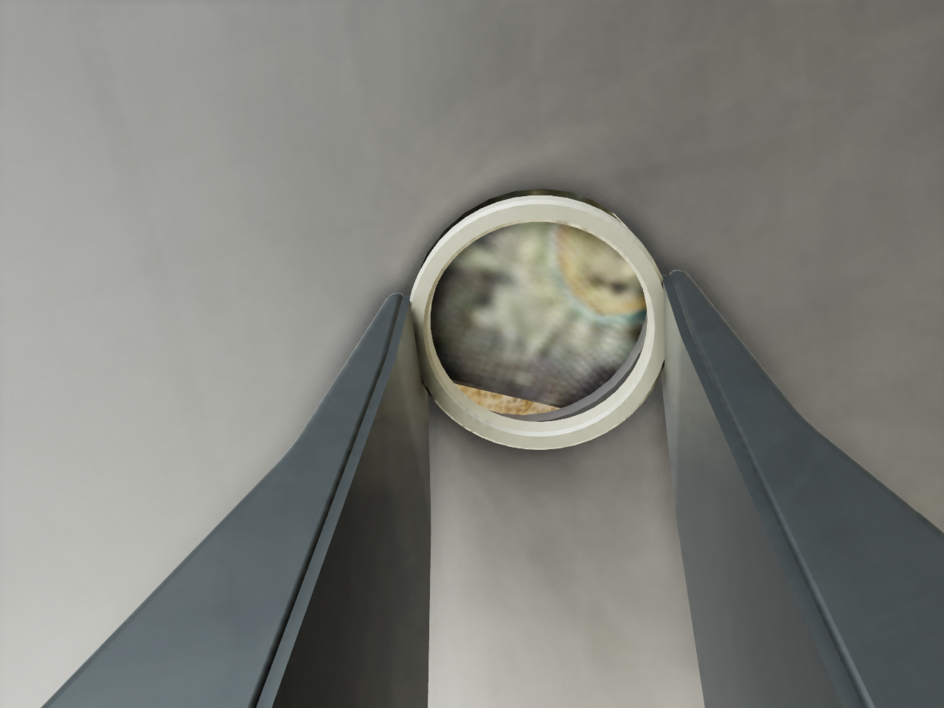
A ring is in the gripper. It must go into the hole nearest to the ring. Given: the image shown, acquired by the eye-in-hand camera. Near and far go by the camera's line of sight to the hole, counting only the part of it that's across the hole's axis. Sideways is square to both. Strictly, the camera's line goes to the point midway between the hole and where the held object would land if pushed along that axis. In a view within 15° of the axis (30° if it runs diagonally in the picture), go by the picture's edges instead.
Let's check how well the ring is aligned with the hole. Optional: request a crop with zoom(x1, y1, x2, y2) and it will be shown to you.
zoom(260, 60, 750, 550)
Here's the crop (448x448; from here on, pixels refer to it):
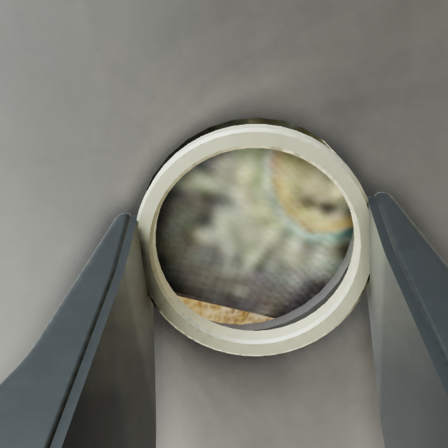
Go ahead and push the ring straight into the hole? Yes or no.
No. Swing the ring's tail end 9° right and 6° away from the camera, pivoting on its leading end. Then guide it straight in.
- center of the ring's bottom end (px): [253, 241]
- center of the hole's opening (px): [250, 230]
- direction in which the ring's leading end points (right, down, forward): [0.08, -0.36, 0.93]
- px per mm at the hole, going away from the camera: 6.8
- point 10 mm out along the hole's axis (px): [265, 257]
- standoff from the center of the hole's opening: 4.4 mm
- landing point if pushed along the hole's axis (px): [247, 230]
